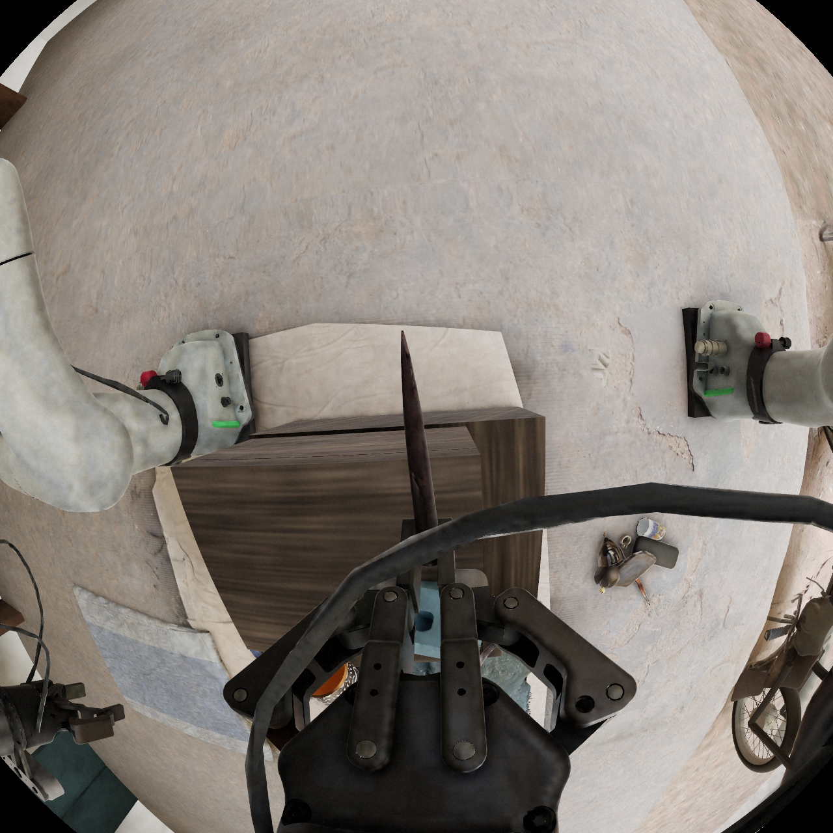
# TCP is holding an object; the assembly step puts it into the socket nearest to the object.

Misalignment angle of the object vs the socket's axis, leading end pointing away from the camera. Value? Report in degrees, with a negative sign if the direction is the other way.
-9.4
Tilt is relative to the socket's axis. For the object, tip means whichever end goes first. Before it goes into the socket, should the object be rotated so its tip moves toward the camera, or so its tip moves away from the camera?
It should be rotated so its tip moves away from the camera.
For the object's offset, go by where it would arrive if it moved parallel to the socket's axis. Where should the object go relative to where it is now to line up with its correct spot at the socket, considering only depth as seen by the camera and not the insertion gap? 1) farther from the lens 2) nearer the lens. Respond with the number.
1
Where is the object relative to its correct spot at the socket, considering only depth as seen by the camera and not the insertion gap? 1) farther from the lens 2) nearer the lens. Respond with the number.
2
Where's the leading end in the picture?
[431, 558]
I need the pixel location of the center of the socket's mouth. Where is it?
[422, 620]
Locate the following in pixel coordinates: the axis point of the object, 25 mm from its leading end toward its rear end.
[426, 520]
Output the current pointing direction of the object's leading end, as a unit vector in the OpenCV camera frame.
[0.11, 0.89, 0.44]
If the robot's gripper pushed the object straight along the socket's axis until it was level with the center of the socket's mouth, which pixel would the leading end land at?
[438, 620]
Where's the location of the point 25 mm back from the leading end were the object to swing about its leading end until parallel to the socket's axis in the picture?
[427, 527]
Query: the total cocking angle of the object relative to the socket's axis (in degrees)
9.4
